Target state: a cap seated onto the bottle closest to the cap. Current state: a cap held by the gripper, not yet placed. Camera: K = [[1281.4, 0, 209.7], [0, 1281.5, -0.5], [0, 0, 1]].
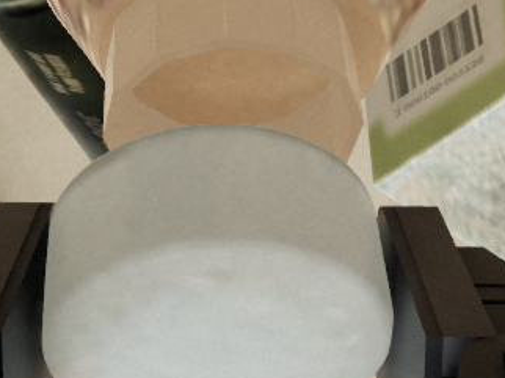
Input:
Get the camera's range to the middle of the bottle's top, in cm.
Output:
16.5 cm
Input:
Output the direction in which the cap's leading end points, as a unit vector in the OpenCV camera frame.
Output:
[-0.05, -0.66, 0.75]
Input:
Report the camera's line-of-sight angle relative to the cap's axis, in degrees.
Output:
52
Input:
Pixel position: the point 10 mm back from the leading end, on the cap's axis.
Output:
[216, 301]
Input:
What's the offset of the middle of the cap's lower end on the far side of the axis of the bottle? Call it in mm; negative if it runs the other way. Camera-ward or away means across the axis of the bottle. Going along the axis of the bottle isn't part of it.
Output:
0.3
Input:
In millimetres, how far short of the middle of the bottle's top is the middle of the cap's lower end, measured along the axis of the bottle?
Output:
15.3 mm
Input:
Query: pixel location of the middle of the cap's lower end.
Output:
[211, 231]
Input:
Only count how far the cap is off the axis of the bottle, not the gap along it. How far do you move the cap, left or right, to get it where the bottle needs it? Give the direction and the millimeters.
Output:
3.0 mm right
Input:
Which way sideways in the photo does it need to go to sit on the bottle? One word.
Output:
right
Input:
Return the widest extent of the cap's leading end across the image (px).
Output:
326
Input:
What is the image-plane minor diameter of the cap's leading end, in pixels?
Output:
205
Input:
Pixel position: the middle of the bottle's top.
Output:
[233, 131]
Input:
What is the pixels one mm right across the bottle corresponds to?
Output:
7.8
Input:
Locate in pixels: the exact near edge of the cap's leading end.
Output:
[207, 119]
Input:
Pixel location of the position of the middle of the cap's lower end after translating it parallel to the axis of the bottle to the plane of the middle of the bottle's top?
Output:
[209, 134]
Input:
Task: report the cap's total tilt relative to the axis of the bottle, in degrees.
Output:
2
